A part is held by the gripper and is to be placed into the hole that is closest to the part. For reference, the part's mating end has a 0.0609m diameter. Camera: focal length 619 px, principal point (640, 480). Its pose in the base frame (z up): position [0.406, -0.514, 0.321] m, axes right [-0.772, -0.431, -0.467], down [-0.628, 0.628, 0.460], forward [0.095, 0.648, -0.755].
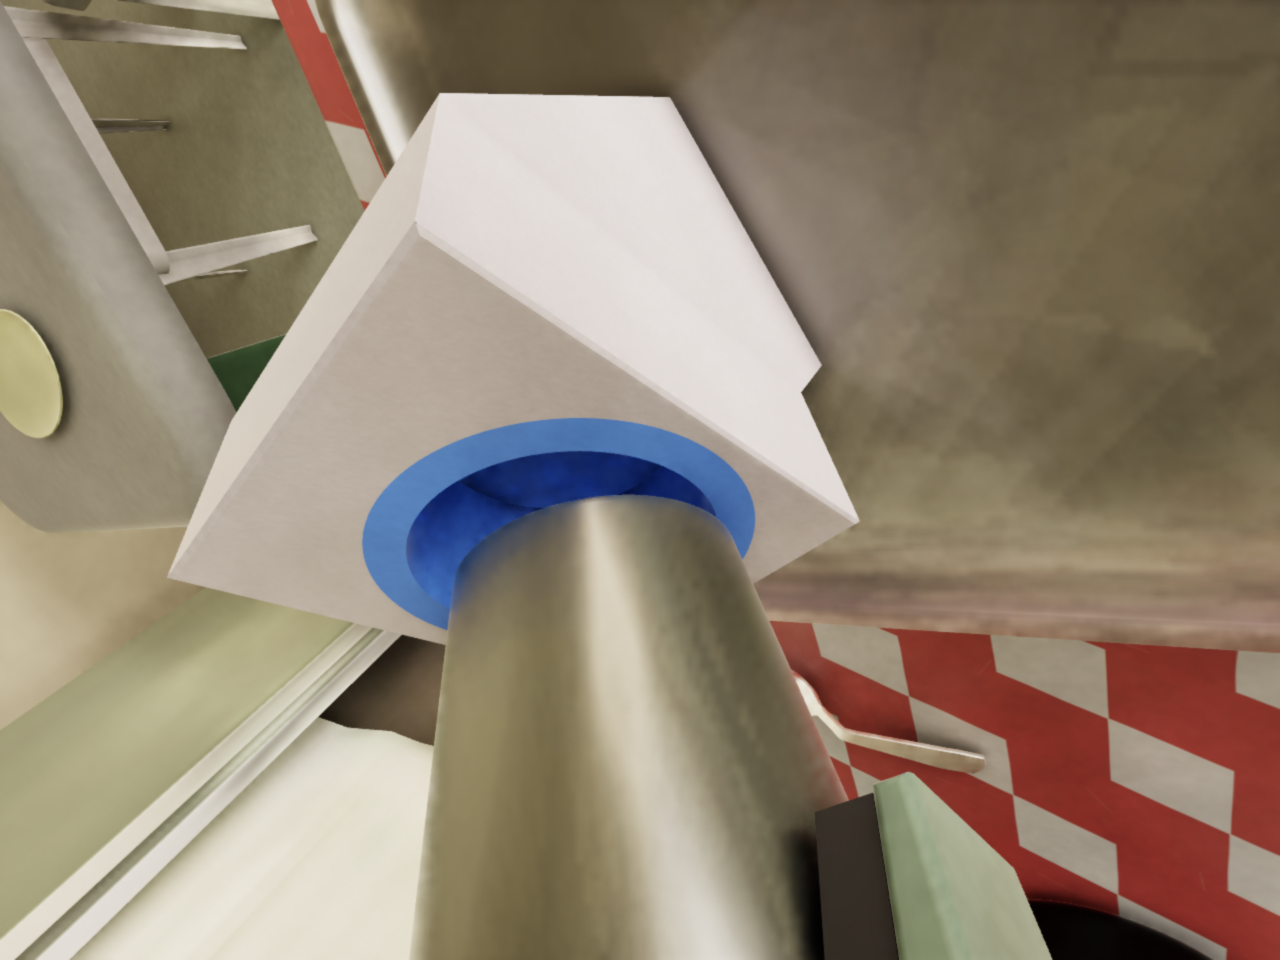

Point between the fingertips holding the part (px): (673, 850)
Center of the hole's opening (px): (568, 556)
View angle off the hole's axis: 56 degrees
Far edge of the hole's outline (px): (577, 627)
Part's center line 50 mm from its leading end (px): (645, 879)
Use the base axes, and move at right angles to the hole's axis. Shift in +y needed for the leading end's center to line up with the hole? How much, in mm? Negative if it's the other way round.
5
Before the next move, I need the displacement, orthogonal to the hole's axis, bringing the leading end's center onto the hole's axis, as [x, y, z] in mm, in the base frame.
[2.9, 5.0, 2.4]
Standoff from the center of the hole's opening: 8 mm
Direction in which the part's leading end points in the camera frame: [-0.18, -0.78, 0.60]
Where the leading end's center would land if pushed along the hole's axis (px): (594, 545)
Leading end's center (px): (598, 578)
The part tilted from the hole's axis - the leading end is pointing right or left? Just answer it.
Left
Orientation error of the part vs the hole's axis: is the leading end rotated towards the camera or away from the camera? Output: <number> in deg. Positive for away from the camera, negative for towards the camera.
-2
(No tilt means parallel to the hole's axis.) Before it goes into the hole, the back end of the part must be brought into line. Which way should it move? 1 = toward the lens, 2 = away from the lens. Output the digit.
1
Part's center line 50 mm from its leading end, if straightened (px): (631, 880)
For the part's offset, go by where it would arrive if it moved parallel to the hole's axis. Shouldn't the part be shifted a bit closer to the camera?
No
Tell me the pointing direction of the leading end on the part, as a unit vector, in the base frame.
[0.68, -0.02, -0.73]
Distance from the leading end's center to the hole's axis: 6 mm
